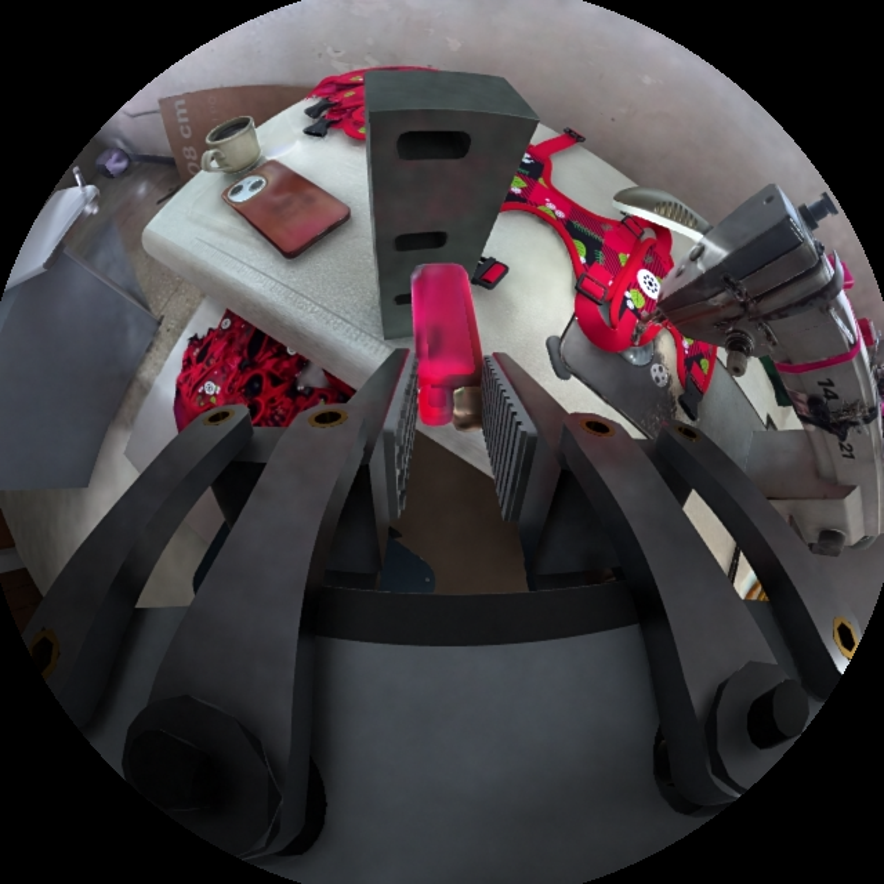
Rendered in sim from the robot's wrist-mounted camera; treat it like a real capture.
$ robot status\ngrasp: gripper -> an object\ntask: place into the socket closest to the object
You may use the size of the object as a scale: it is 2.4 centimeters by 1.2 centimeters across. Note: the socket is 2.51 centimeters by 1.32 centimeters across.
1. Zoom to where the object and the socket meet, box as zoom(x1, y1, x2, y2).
zoom(260, 200, 550, 490)
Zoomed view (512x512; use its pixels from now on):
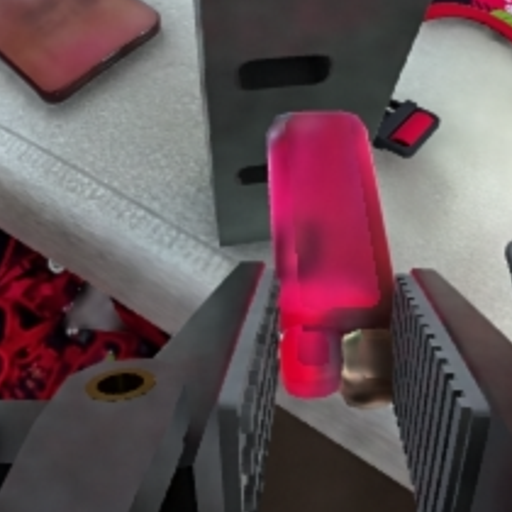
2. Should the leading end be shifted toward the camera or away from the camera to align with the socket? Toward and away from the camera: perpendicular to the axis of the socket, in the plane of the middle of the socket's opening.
Away
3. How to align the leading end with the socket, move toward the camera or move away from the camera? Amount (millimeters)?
2.6 mm away
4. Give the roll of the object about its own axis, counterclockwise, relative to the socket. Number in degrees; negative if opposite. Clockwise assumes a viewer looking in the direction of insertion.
3
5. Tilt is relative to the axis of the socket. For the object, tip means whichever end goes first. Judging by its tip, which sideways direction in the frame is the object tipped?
Right
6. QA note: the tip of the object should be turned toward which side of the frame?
Left
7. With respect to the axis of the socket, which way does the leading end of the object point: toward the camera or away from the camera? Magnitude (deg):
14° away
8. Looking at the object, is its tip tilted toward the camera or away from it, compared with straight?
away
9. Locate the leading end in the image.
(314, 123)
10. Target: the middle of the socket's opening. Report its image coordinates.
(284, 72)
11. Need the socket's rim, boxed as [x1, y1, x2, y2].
[237, 54, 331, 90]
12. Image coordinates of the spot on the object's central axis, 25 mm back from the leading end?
(323, 196)
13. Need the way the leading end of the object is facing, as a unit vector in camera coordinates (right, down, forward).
[-0.09, -0.95, 0.29]
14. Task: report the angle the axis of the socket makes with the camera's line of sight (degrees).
51
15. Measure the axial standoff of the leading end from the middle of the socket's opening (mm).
20.9
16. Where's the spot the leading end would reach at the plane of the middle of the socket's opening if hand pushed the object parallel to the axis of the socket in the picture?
(299, 62)
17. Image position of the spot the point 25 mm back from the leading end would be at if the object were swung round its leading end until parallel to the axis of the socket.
(334, 208)
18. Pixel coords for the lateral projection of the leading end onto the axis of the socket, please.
(297, 132)
